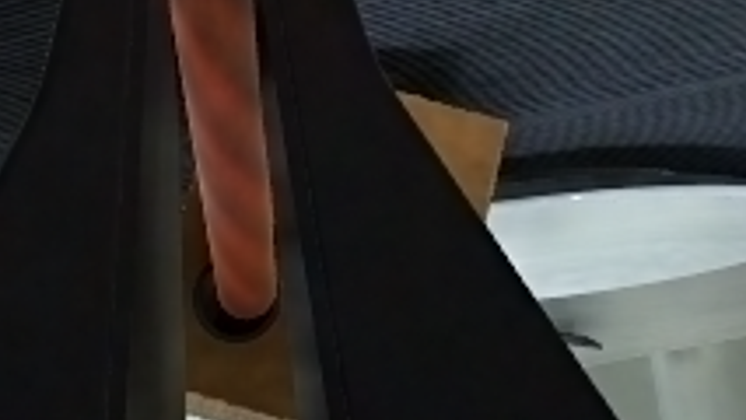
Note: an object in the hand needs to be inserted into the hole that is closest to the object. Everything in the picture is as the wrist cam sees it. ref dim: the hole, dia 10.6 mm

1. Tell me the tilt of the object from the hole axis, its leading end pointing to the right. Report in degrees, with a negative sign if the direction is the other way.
0

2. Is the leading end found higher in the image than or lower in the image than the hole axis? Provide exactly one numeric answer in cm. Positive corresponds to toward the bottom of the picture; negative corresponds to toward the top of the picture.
0.0

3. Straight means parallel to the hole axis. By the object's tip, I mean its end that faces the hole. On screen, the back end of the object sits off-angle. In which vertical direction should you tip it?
Down

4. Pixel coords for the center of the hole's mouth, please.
(237, 297)

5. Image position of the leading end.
(246, 290)

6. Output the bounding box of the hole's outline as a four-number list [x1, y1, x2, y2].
[199, 259, 274, 335]

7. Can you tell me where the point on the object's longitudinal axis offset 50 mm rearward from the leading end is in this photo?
(233, 168)

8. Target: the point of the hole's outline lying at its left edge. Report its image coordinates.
(199, 296)

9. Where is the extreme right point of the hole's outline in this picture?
(274, 297)

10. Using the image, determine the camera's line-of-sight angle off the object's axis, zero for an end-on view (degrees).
16 degrees

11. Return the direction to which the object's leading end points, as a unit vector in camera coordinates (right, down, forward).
[-0.01, 0.53, 0.85]

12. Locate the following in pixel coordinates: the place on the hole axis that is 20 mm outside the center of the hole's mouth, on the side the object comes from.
(232, 274)

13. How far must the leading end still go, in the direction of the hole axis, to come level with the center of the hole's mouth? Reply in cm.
Unclear when looking along the axis: about 0 to 0.7 cm. A side view would settle it.

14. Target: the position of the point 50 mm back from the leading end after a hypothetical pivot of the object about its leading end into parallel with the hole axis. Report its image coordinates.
(235, 223)

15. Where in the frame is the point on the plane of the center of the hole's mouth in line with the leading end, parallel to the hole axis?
(247, 294)
